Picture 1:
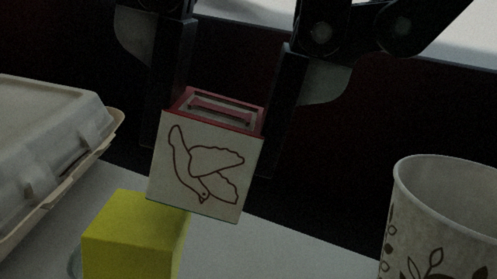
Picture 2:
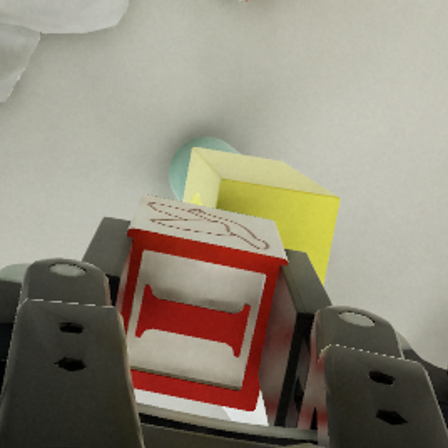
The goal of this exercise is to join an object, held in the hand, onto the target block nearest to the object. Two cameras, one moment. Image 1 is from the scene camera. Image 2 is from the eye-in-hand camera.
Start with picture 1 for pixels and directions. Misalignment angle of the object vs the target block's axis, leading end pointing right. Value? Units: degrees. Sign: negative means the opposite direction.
-8
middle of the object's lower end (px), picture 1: (200, 189)
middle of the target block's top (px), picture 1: (141, 216)
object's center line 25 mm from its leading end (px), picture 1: (217, 123)
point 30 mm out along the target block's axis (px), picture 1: (143, 137)
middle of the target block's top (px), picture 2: (270, 248)
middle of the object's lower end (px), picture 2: (195, 272)
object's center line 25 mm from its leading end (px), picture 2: (193, 312)
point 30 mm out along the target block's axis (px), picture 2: (303, 286)
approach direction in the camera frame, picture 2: [-0.13, -0.11, 0.99]
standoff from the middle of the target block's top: 0.0113 m
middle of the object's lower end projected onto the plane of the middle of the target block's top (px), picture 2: (189, 258)
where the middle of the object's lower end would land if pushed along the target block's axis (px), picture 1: (198, 215)
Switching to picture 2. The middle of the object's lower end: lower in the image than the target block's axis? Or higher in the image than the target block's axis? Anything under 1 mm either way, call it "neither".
lower
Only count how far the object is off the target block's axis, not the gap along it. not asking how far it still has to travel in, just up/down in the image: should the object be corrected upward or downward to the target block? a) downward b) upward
b
